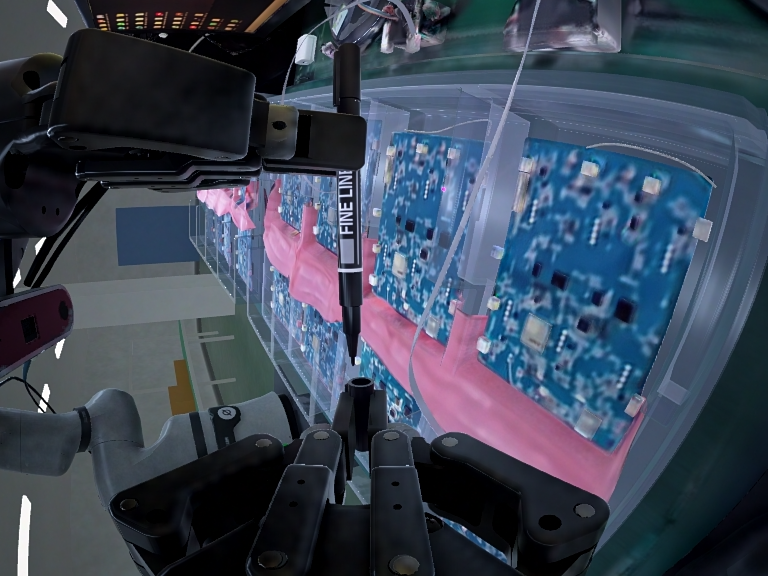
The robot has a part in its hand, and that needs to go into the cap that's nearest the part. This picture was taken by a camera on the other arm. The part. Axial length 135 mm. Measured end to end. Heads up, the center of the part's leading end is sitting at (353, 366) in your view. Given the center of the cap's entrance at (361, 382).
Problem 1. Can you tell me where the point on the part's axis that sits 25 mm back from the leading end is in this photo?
(351, 307)
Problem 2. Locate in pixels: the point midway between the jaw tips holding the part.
(359, 147)
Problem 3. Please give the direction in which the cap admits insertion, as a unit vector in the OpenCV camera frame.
[0.02, 0.99, 0.16]
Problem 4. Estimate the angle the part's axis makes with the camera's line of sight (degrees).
70
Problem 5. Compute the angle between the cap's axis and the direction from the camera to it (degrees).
67
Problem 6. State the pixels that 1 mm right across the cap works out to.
2.4
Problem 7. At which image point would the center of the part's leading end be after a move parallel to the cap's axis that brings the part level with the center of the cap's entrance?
(353, 378)
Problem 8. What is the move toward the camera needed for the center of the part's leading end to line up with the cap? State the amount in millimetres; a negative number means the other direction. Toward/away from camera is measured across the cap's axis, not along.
4
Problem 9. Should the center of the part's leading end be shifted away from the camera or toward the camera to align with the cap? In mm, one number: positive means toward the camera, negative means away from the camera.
4
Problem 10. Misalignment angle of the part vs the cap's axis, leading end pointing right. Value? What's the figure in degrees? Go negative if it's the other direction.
0
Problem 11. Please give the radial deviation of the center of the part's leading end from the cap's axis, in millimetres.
5
